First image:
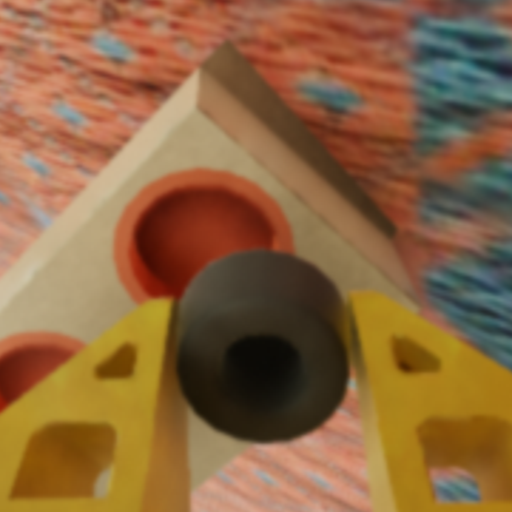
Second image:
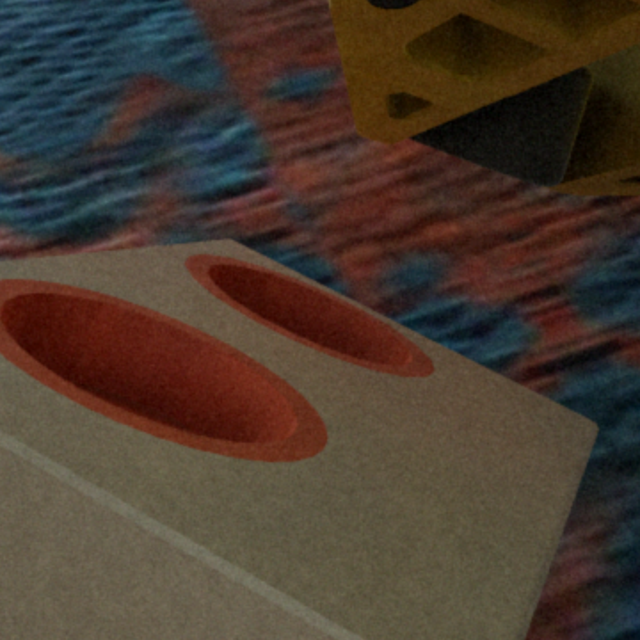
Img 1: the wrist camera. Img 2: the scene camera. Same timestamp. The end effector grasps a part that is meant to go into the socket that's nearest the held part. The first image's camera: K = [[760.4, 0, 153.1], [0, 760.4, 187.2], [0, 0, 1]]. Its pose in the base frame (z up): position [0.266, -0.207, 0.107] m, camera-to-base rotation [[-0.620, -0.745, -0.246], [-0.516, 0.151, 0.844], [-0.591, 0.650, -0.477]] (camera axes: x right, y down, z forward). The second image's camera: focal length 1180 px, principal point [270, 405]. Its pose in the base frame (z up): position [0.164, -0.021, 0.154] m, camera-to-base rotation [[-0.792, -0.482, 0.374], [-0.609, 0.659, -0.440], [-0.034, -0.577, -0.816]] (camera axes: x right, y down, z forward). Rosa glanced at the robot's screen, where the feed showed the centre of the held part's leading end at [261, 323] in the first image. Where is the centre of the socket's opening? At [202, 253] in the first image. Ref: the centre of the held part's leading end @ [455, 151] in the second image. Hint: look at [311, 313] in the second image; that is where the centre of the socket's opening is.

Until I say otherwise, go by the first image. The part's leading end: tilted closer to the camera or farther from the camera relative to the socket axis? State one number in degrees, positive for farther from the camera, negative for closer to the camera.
2

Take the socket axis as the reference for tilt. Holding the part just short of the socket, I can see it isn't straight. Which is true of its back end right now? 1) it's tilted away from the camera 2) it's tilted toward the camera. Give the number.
2

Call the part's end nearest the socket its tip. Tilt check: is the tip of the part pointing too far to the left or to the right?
right

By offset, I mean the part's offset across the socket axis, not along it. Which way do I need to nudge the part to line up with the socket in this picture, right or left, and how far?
Left, 9.3 mm
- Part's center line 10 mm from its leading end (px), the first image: [261, 360]
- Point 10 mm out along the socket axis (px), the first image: [201, 280]
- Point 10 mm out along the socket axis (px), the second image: [345, 237]
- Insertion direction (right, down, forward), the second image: [-0.39, 0.87, 0.29]
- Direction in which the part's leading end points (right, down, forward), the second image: [-0.33, 0.90, 0.29]
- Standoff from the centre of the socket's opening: 23.9 mm
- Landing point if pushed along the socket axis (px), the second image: [371, 331]
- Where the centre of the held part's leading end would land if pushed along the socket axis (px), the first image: [254, 251]

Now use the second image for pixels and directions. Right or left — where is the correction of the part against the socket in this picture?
Left
